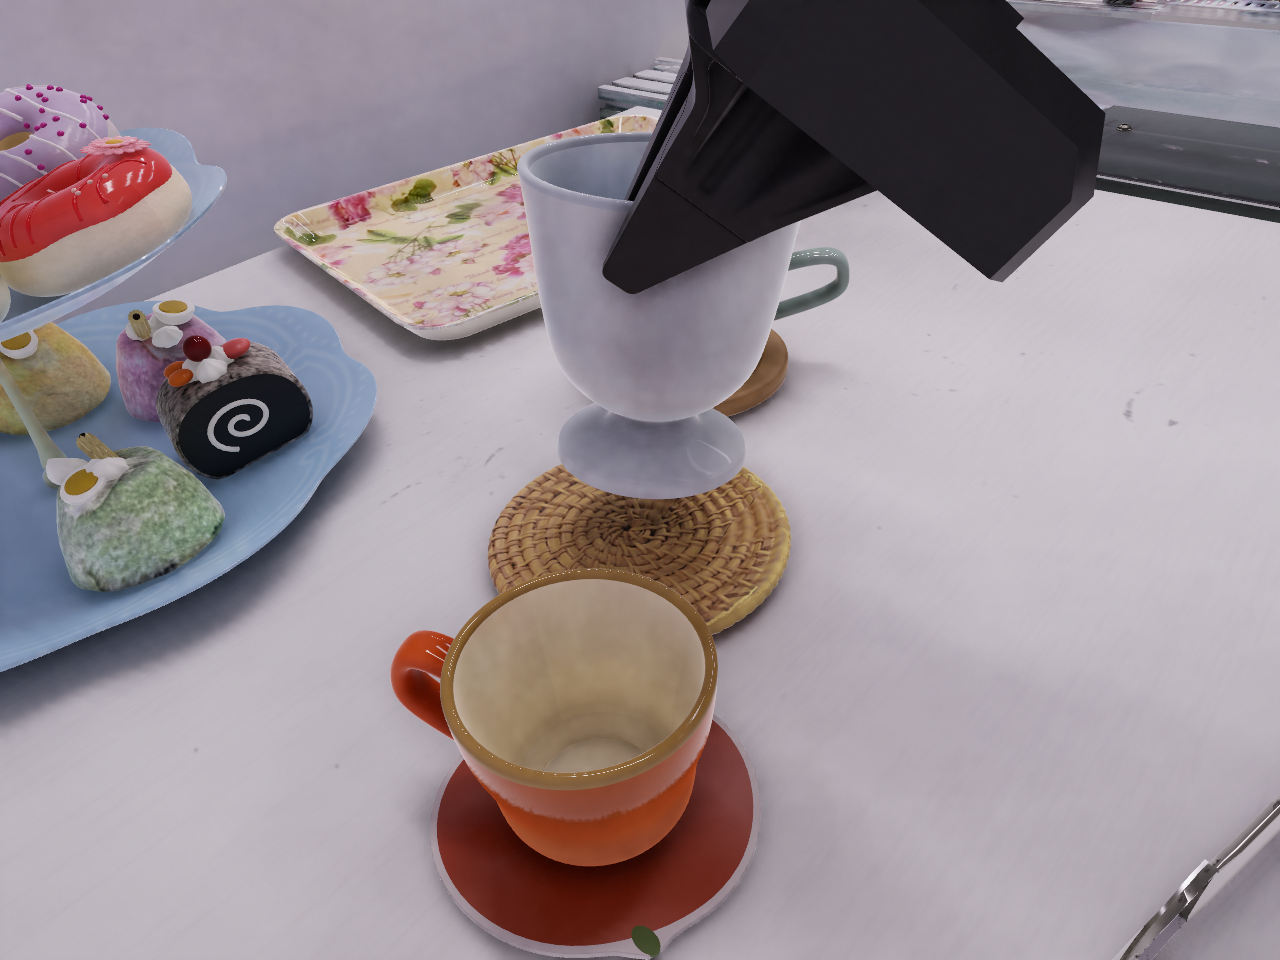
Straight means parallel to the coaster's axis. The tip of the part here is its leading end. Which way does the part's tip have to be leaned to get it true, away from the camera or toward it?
Away
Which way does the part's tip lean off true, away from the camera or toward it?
Toward
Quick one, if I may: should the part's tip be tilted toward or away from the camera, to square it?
Away
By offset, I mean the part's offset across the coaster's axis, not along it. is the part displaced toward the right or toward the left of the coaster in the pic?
toward the right
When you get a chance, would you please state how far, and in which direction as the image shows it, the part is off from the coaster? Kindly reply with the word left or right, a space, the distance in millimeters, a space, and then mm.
right 7.1 mm
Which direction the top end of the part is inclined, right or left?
It is inclined to the right.
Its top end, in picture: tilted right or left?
right
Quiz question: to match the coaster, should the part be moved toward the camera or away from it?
Toward it
